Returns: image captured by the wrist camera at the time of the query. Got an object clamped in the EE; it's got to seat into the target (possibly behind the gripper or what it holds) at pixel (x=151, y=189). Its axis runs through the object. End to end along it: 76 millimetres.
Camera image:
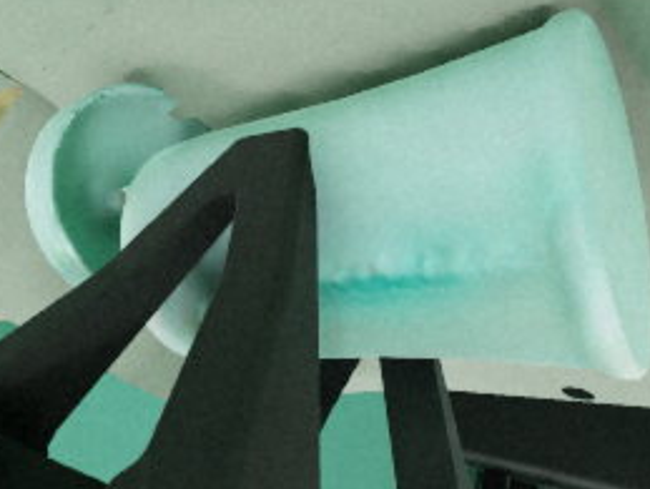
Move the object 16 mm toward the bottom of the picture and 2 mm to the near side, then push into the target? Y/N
No. That move goes the wrong way. Swing the object's back end 2 degrees toward the top of the picture and 11 degrees to the near side, pivoting on its leading end. Shift the object 16 mm toward the top of the picture and 2 mm to the near side. Then push it straight in.
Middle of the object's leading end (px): (200, 249)
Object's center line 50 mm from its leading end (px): (428, 217)
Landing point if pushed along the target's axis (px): (175, 254)
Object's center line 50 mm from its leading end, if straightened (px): (396, 216)
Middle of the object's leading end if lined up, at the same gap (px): (176, 181)
